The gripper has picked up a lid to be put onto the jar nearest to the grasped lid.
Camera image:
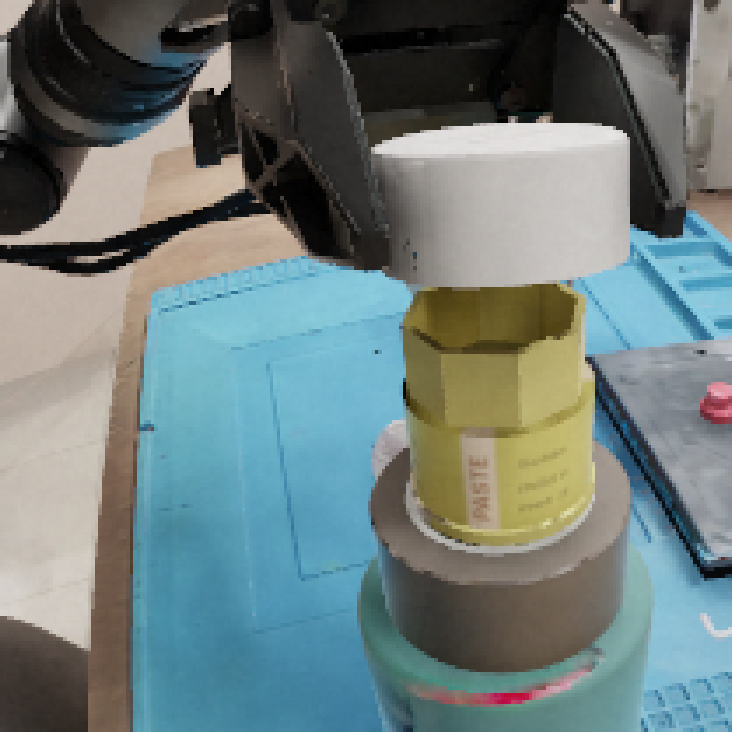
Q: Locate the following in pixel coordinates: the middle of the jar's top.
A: x=495, y=308

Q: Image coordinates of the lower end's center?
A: x=505, y=254

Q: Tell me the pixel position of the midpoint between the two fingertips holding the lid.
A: x=531, y=234

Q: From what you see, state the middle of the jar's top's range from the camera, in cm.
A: 15.6 cm

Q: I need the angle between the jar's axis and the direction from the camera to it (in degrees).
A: 62°

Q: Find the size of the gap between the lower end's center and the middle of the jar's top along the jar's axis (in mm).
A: 16.2 mm

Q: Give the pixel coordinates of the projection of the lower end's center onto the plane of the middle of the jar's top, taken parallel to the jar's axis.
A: x=508, y=350

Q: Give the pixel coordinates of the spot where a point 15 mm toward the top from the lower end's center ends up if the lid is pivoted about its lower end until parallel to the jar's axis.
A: x=502, y=156

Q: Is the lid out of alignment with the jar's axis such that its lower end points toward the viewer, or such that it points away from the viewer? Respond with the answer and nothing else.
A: Toward

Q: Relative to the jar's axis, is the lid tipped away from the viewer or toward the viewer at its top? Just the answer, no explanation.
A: Away

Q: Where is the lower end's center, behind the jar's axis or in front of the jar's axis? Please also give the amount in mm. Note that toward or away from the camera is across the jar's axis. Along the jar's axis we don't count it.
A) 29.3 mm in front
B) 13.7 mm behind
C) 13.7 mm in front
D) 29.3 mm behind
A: C

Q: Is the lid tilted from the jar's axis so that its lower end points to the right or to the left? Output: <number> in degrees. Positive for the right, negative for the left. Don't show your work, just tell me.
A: +1

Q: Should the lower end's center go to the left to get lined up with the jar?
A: Yes

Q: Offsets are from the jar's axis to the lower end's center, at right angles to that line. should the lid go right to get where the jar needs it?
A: no

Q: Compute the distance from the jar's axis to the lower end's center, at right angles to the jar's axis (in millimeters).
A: 13.8 mm
